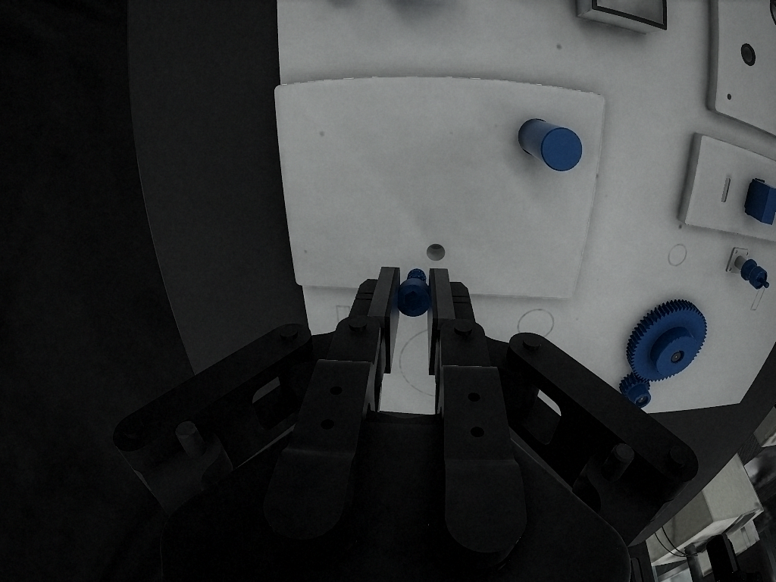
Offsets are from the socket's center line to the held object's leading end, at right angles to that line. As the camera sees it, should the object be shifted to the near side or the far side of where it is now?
the near side

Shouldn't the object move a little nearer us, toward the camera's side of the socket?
Yes

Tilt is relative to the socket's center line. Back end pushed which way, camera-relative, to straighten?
Away from the camera.

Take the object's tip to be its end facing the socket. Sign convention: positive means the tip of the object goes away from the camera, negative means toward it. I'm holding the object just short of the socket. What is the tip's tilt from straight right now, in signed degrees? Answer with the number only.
10

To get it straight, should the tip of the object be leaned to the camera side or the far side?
Lean it 10° to the camera side.

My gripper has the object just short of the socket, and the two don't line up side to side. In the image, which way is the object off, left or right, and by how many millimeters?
Left, 7.7 mm
